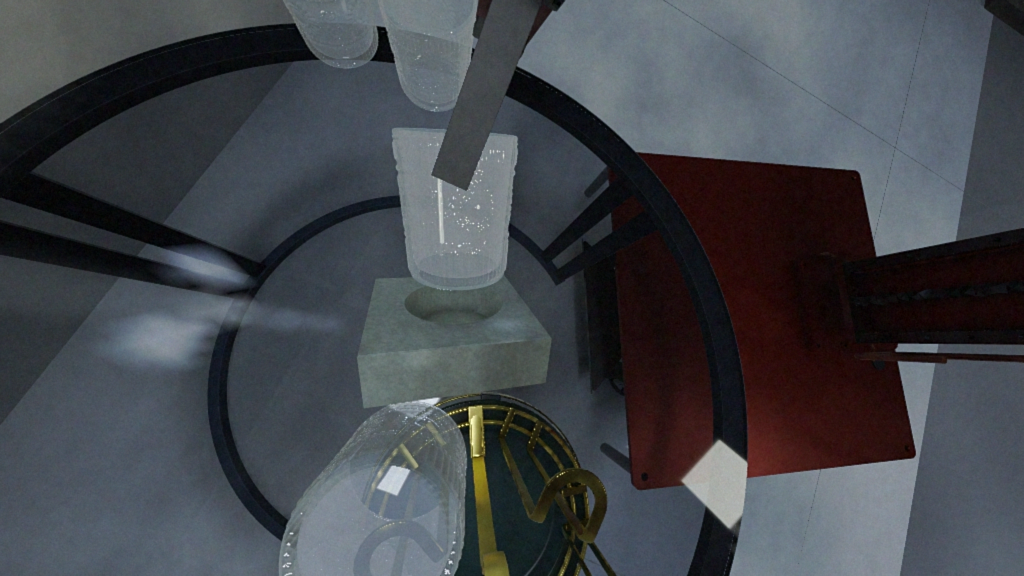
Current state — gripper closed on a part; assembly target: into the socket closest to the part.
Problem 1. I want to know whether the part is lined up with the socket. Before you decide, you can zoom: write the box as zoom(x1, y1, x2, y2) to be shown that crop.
zoom(380, 150, 580, 350)
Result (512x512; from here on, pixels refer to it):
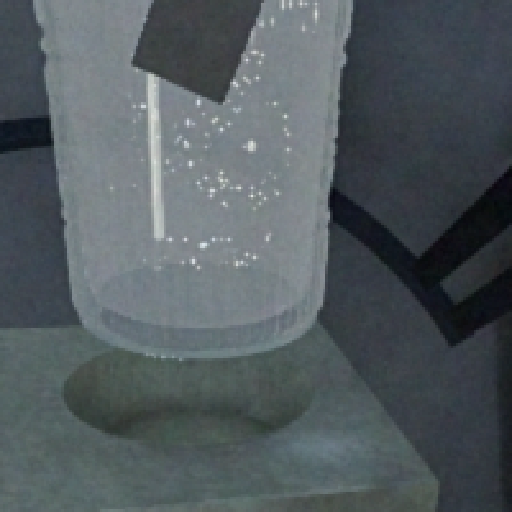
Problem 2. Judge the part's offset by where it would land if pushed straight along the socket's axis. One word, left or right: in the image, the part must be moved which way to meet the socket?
left
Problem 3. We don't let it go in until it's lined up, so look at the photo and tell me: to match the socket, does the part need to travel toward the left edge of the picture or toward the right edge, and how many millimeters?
Toward the left edge, 2.4 mm
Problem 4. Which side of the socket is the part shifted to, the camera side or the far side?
The far side, 4.1 mm.
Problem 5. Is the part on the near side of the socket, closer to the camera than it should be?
No
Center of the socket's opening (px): [192, 385]
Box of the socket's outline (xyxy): [62, 339, 314, 445]
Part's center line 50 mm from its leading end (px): [199, 143]
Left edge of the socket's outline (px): [63, 385]
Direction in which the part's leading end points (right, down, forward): [-0.06, 0.92, 0.39]
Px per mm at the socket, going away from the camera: 1.4
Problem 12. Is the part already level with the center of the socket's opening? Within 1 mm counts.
No
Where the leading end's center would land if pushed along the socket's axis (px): [200, 379]
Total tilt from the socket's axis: 1°
